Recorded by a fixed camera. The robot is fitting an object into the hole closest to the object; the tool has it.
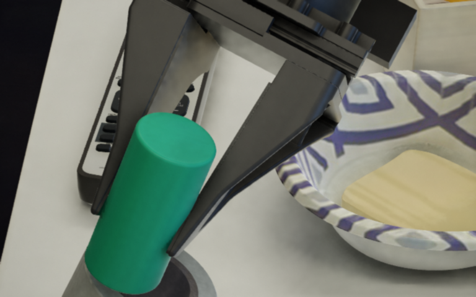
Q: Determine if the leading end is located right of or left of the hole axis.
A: left

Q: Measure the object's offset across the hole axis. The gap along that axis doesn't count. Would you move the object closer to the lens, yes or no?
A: No

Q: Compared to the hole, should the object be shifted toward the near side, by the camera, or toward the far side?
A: Toward the far side, 17.2 mm.

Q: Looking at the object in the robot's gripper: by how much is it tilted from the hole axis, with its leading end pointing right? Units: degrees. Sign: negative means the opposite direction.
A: 4

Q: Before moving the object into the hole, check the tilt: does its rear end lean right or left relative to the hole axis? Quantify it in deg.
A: 4° left
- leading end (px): x=122, y=267
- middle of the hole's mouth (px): x=152, y=278
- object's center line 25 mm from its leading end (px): x=143, y=216
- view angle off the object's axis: 51°
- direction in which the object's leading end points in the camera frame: [-0.34, 0.76, 0.55]
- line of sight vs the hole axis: 53°
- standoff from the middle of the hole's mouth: 10.9 mm
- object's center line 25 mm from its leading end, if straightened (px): x=149, y=217
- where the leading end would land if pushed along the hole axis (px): x=111, y=288
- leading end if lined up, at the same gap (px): x=163, y=257
